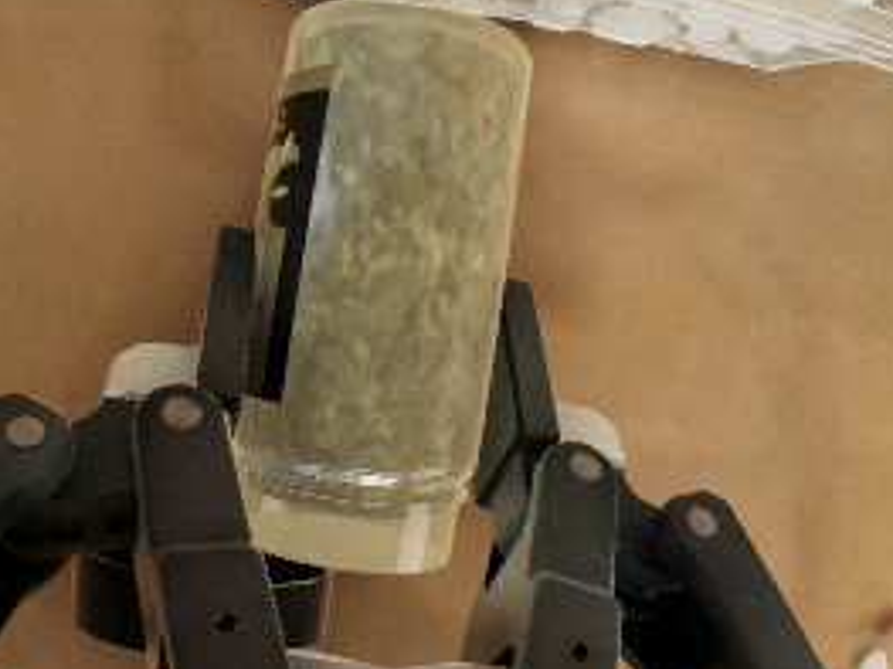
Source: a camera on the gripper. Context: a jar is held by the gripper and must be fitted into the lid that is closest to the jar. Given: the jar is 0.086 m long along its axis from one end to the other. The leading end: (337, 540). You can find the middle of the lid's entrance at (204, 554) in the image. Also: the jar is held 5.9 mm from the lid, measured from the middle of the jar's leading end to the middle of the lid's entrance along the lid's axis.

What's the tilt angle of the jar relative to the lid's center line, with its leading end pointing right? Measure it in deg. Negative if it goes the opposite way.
-1
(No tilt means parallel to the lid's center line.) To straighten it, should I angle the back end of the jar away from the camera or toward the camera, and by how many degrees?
Away from the camera, 4 degrees
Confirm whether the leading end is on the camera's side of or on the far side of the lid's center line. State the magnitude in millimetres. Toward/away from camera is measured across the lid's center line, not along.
Hard to tell from this view: probably between 13.0 mm to the camera's side and 0.0 mm. I'd look again from closer, or from another side.
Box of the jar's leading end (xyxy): [225, 512, 448, 573]
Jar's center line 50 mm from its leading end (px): (381, 243)
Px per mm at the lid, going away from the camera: 1.2
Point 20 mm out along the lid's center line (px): (217, 440)
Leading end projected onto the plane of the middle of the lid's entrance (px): (333, 574)
